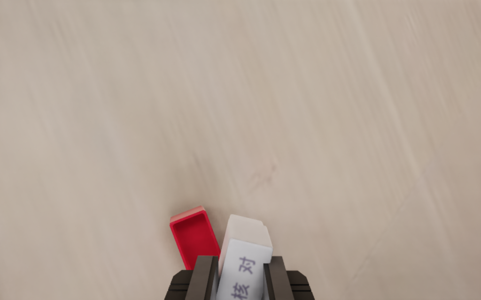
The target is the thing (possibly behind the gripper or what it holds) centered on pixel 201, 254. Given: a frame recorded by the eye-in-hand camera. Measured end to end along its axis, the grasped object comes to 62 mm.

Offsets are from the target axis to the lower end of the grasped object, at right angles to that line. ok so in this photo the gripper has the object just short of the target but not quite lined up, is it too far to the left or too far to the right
too far to the right
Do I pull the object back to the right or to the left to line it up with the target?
left
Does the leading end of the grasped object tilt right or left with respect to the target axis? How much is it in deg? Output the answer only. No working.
7° right
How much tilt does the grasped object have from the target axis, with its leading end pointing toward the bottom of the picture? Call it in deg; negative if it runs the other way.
0
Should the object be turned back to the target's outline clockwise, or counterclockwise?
counterclockwise
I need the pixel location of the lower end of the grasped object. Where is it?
(237, 254)
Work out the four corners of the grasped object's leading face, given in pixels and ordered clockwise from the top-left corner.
(230, 213), (262, 221), (245, 295), (212, 288)
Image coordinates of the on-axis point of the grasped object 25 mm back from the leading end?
(238, 267)
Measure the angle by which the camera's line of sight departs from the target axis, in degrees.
12
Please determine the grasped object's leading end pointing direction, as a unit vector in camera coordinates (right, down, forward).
[-0.01, 0.03, 1.00]
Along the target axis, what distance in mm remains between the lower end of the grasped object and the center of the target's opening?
Unclear from nearly end-on: probably 0 to 20 mm. A look from the side would settle it.
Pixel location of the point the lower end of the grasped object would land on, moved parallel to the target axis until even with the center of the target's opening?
(236, 252)
